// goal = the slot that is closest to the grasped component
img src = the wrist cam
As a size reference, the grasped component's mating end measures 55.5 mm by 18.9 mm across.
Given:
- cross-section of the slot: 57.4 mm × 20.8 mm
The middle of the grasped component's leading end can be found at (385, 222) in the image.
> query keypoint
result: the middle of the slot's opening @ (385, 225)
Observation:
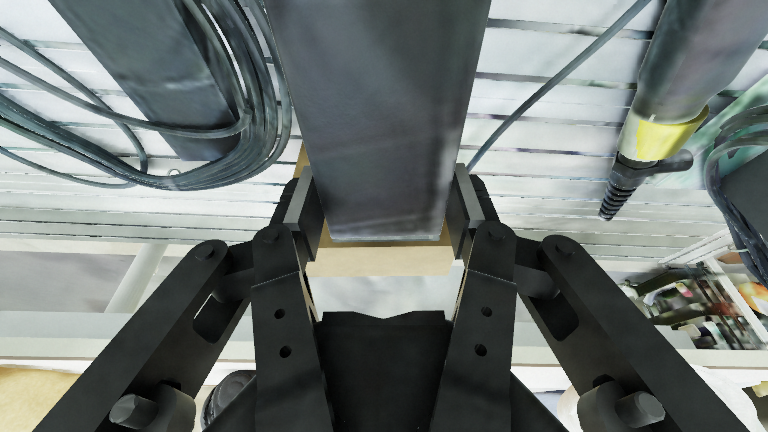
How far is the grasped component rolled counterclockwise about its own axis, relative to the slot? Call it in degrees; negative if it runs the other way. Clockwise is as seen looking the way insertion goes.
1
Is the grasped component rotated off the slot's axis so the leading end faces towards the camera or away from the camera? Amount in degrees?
towards, 6°
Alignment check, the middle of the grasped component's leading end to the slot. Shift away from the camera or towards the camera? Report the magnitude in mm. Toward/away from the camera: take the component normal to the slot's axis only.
away, 14.8 mm
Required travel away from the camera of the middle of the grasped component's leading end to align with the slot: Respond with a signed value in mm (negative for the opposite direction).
14.8
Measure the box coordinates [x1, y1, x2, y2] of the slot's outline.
[338, 210, 433, 240]
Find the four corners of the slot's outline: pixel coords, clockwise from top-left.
(341, 212), (430, 210), (433, 238), (338, 240)
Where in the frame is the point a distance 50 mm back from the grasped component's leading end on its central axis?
(378, 139)
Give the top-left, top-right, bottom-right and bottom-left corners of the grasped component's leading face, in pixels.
(335, 211), (436, 207), (441, 235), (330, 239)
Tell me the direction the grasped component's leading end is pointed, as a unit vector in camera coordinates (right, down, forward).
[0.06, 0.65, 0.76]
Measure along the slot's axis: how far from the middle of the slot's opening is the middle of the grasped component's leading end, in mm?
24.8 mm
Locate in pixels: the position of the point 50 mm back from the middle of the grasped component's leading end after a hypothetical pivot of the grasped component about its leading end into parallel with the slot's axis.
(379, 148)
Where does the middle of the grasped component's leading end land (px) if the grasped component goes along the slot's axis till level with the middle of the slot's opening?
(387, 246)
